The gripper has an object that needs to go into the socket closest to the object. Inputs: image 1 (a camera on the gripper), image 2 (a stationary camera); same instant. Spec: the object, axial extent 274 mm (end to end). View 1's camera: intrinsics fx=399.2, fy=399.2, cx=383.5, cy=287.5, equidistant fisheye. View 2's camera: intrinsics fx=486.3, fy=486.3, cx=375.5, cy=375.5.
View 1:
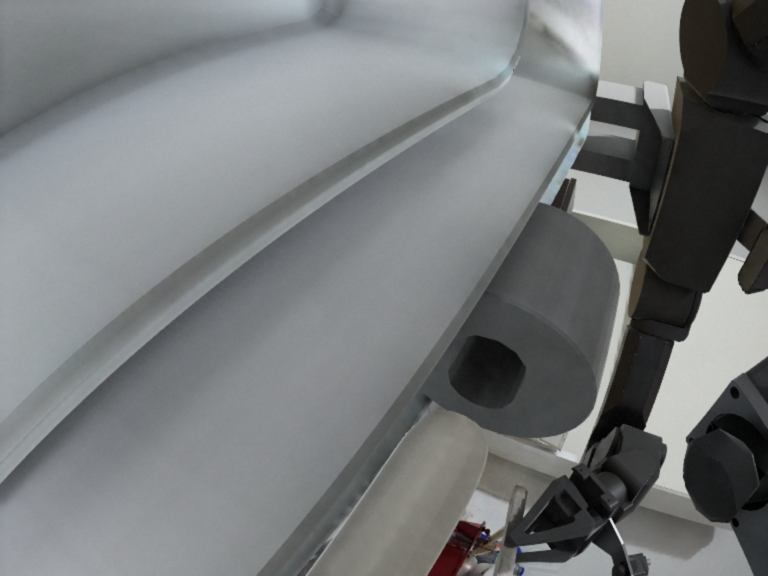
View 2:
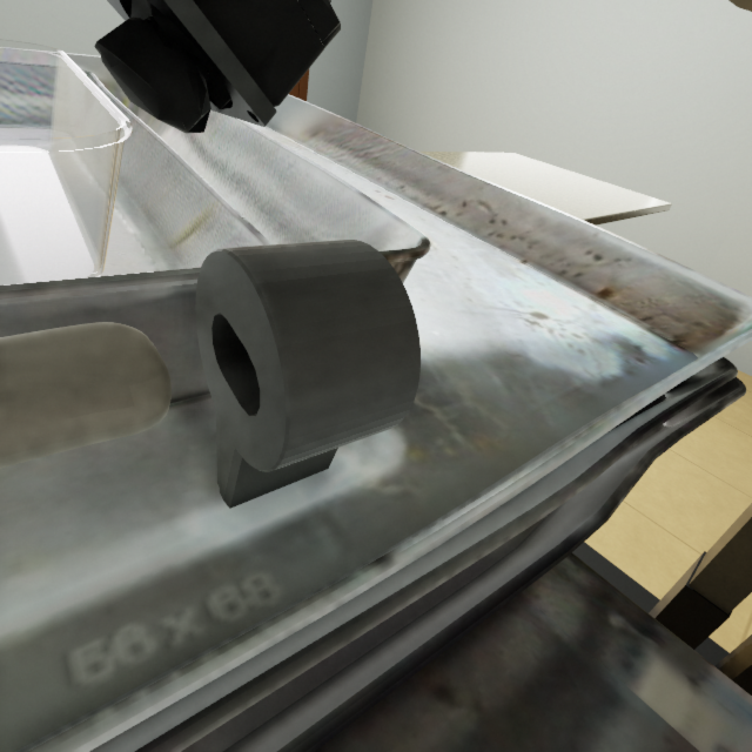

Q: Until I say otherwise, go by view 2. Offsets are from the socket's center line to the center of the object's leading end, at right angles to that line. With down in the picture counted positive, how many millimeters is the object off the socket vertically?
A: -2.4 mm
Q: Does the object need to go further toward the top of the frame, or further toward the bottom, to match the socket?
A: Further toward the bottom
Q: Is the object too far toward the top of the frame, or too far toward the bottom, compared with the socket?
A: Too far toward the top
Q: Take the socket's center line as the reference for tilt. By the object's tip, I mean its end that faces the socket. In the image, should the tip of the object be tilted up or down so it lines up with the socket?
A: down
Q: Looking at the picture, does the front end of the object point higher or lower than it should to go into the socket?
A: higher
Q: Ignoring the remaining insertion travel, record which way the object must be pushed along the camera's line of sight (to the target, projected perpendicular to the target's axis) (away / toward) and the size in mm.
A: Toward, 1.3 mm
